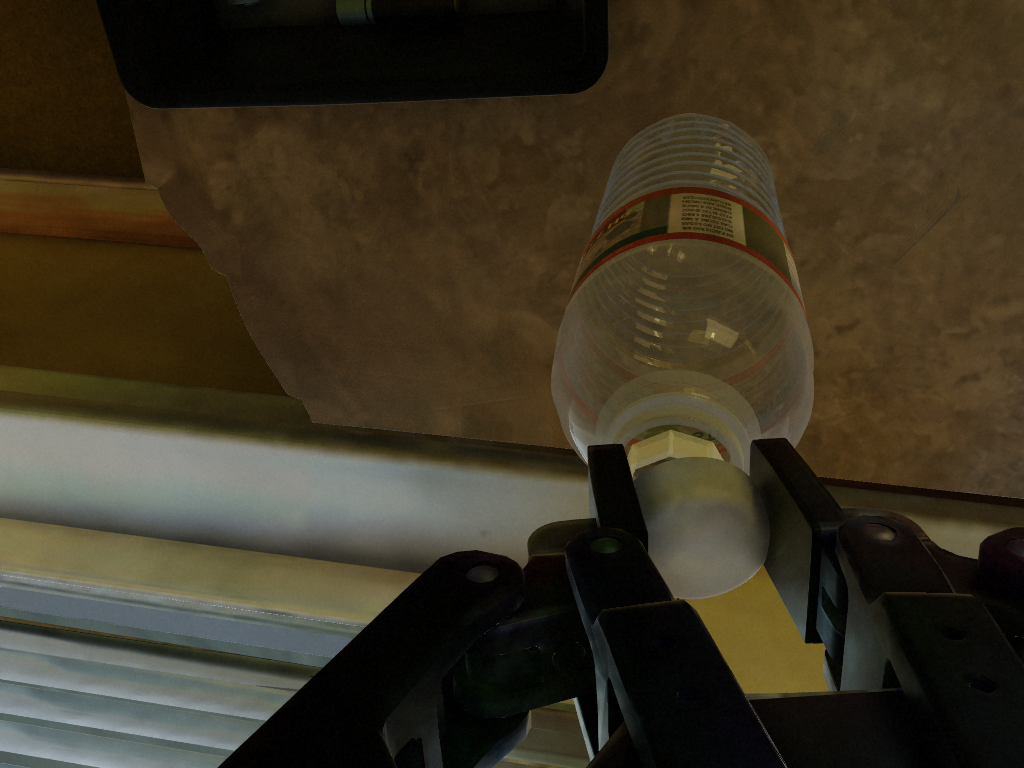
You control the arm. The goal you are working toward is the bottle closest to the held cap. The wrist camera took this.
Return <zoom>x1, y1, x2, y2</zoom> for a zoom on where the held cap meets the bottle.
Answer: <zoom>560, 360, 840, 640</zoom>
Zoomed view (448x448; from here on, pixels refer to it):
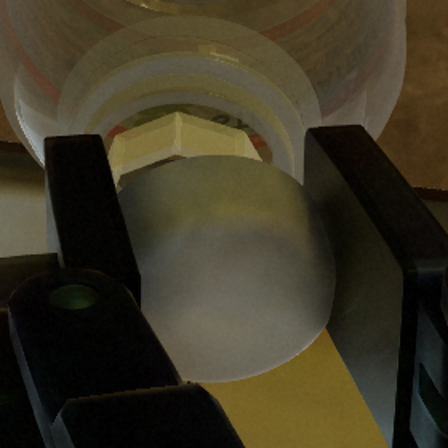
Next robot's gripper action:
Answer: Swing the held cap's tail end 10 deg left, pivoting on its leading end. Move the held cap 3 mm left. Then guide it straight on.
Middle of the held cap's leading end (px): (205, 244)
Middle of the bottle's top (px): (182, 219)
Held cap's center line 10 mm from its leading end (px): (219, 301)
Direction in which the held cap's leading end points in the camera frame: [0.00, -0.54, 0.84]
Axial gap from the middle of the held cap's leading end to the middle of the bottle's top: 5 mm
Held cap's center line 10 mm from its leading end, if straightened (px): (203, 299)
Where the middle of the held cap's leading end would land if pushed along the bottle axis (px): (206, 216)
